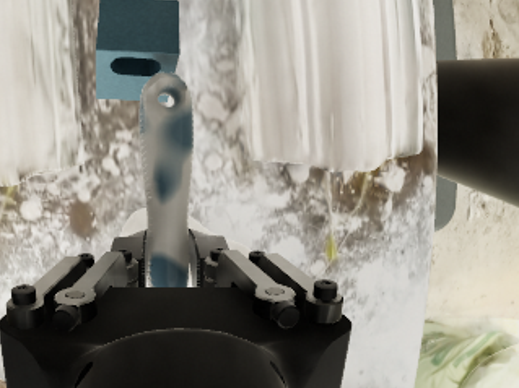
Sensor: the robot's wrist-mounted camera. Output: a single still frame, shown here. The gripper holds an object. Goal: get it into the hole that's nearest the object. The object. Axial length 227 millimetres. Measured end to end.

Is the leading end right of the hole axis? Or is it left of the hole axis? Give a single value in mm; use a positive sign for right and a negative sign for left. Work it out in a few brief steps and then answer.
Leading end at (165, 74), hole at (135, 66)
Gap along the axis ≈ 10.9 mm
Pushed straight in, it lands at (165, 55)
Its miss has a component of 30.3 px right
Scale that way ≈ 1.98 px/mm
Offset = 30.3 / 1.98 = 15.3 mm
=> 15.3

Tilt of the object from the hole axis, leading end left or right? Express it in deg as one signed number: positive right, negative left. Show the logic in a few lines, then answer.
Leading end at (165, 74)
50 mm back along its center line: (168, 173)
If it were straight, that would be at (166, 169)
The difference has a component of 2.8 px right
At about 2.21 px/mm, that's 2.8 / 2.21 = 1.3 mm
Its back end leans asin(1.3 / 50) = 1° that way, so its leading end points left
=> -1

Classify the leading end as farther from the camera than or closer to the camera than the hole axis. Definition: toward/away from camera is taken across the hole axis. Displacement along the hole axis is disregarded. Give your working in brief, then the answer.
Leading end at (165, 74), hole at (135, 66)
Gap along the axis ≈ 10.9 mm
Pushed straight in, it lands at (165, 55)
Its miss has a component of 11.5 px closer to the camera
Scale that way ≈ 1.09 px/mm
Offset = 11.5 / 1.09 = 10.6 mm
=> closer

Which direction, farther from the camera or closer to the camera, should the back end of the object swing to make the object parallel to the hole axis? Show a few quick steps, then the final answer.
Leading end at (165, 74)
50 mm back along its center line: (168, 173)
If it were straight, that would be at (166, 169)
The difference has a component of 5.5 px farther from the camera
At about 0.81 px/mm, that's 5.5 / 0.81 = 6.8 mm
Its back end leans asin(6.8 / 50) = 8° that way, so its leading end points closer to the camera
=> closer
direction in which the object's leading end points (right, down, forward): [-0.02, -0.98, 0.20]
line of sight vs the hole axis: 57 degrees
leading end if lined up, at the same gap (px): (134, 84)
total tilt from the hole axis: 8 degrees
